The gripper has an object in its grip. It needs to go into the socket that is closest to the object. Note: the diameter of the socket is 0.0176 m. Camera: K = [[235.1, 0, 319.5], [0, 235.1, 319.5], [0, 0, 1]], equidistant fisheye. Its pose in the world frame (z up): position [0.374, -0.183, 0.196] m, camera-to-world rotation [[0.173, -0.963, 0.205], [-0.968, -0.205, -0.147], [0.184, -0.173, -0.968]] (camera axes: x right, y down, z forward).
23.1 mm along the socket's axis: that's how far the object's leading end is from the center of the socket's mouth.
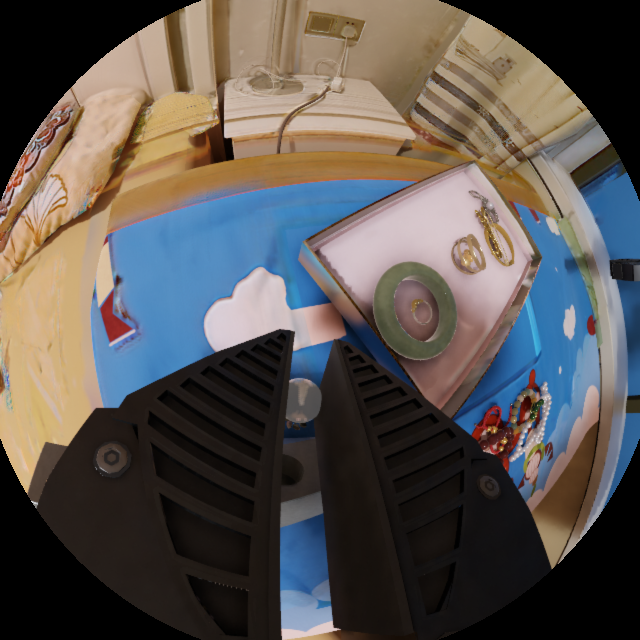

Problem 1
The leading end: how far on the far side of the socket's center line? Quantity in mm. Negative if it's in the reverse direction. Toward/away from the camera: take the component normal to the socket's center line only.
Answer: 0
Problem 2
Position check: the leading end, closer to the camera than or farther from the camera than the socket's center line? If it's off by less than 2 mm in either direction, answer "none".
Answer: none
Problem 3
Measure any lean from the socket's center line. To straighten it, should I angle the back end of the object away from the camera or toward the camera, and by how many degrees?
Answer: Away from the camera, 20 degrees
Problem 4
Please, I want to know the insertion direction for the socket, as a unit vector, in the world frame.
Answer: [-0.92, 0.00, -0.39]
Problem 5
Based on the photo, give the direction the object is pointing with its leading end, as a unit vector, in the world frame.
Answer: [-0.74, -0.06, -0.67]
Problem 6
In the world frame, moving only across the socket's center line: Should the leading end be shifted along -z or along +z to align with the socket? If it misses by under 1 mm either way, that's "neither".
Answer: neither
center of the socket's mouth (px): (282, 468)
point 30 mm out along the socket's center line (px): (296, 410)
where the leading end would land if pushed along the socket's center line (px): (283, 469)
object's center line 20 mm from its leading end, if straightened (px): (306, 376)
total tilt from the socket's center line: 20°
